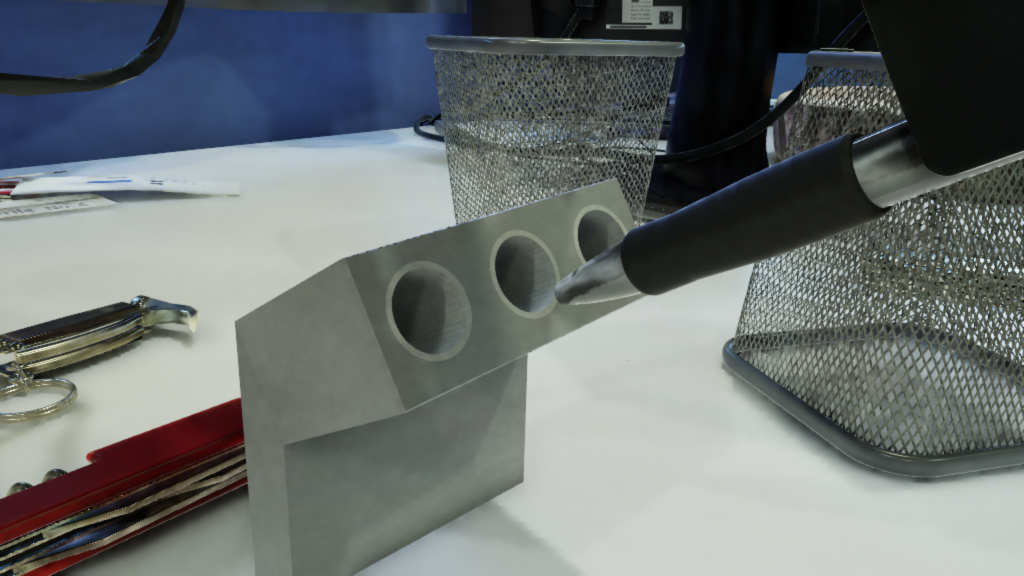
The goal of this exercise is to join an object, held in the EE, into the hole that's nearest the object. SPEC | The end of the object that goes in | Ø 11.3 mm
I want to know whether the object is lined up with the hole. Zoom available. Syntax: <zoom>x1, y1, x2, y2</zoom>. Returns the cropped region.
<zoom>440, 150, 760, 470</zoom>
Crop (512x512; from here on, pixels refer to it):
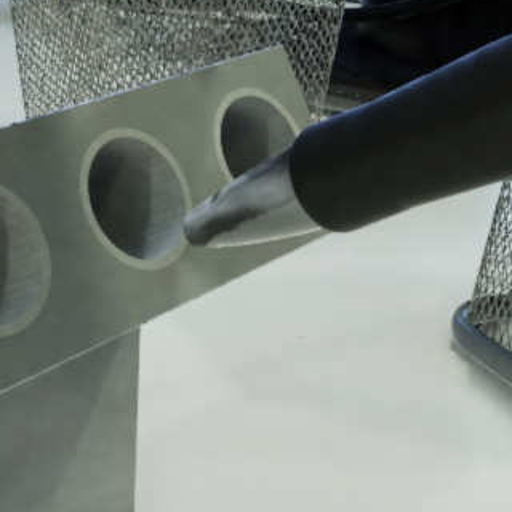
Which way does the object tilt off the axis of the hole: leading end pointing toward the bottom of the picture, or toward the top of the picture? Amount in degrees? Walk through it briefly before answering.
Leading end at x=197, y=229
30 mm back along its center line: x=413, y=147
If it were straight, that would be at x=414, y=150
The difference has a component of 3.1 px toward the top of the picture
At about 10.7 px/mm, that's 3.1 / 10.7 = 0.3 mm
Its back end leans asin(0.3 / 30) = 1° that way, so its leading end points toward the bottom of the picture
So: Down, 1°
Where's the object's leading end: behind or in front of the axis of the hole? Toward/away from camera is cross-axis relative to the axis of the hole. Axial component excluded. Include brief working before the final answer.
Leading end at x=197, y=229, hole at x=138, y=197
Gap along the axis ≈ 5.2 mm
Pushed straight in, it lands at x=165, y=241
Its miss has a component of 9.8 px away from the viewer
Scale that way ≈ 6.34 px/mm
Offset = 9.8 / 6.34 = 1.5 mm
So: Behind
